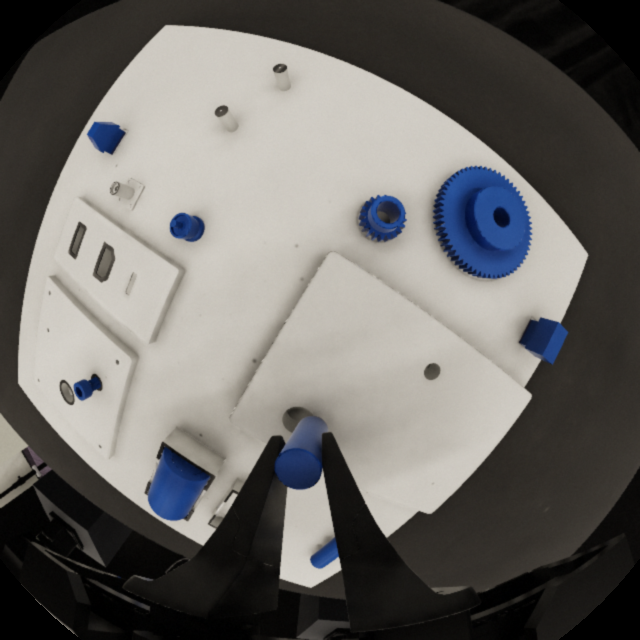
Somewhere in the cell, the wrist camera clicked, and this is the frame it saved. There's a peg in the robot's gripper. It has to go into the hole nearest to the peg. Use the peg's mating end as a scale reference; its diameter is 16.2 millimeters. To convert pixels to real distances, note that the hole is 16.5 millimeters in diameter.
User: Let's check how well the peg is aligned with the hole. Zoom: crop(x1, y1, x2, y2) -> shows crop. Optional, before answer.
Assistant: crop(240, 380, 390, 530)
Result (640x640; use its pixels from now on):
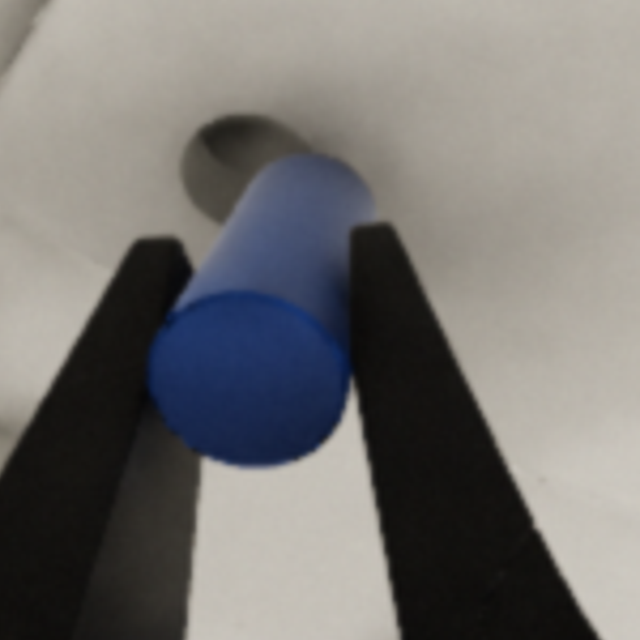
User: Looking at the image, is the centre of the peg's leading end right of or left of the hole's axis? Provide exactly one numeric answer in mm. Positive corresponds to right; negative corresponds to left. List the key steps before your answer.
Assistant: Leading end at [309, 215], hole at [248, 175]
Gap along the axis ≈ 4.6 mm
Pushed straight in, it lands at [312, 196]
Its miss has a component of 65.9 px right
Scale that way ≈ 8.19 px/mm
Offset = 65.9 / 8.19 = 8.0 mm
Answer: 8.0
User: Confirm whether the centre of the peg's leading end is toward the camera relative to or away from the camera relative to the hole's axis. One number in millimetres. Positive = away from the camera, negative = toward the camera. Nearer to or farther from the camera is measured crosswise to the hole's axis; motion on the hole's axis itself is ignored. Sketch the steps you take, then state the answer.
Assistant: Leading end at [309, 215], hole at [248, 175]
Gap along the axis ≈ 4.6 mm
Pushed straight in, it lands at [312, 196]
Its miss has a component of 10.3 px away from the camera
Scale that way ≈ 6.85 px/mm
Offset = 10.3 / 6.85 = 1.5 mm
Answer: 1.5
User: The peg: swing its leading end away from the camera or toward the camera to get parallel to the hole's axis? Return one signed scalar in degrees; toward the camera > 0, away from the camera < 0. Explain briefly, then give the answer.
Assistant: Leading end at [309, 215]
30 mm back along its center line: [277, 299]
If it were straight, that would be at [291, 372]
The difference has a component of 62.6 px toward the camera
At about 7.89 px/mm, that's 62.6 / 7.89 = 7.9 mm
Its rear end leans asin(7.9 / 30) = 15° that way, so its leading end points away from the camera
Answer: 15
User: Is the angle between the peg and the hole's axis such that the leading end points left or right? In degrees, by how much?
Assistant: right, 5°
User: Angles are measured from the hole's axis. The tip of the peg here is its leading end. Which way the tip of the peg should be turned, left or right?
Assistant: It should be turned to the left.
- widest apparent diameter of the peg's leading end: 136 px
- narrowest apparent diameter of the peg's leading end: 126 px
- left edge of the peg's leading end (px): [243, 202]
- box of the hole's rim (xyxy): [180, 115, 317, 231]
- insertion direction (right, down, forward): [0.04, -0.16, 0.99]
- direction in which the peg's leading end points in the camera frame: [0.08, 0.12, 0.99]
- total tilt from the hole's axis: 16°
